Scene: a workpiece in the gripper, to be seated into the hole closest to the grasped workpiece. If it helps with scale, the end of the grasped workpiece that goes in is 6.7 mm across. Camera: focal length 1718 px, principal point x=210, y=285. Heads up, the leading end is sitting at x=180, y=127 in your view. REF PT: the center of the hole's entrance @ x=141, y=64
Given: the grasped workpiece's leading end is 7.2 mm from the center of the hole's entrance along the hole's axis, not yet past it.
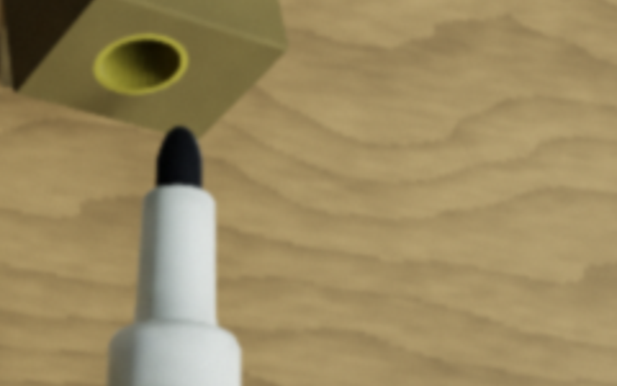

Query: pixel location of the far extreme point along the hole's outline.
x=145, y=89
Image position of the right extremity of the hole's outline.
x=181, y=58
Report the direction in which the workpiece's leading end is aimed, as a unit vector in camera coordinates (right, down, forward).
[0.02, -0.94, 0.34]
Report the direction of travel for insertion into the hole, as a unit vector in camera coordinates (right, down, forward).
[-0.14, -0.85, 0.50]
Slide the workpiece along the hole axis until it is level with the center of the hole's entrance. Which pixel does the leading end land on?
x=170, y=64
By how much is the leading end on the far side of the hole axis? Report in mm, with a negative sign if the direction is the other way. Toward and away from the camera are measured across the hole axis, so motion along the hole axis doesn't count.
1
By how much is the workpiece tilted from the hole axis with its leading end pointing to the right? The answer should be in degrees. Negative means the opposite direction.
10
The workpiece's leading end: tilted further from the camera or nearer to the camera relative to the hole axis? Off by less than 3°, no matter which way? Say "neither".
Nearer
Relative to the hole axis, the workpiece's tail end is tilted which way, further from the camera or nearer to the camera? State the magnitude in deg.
10° further
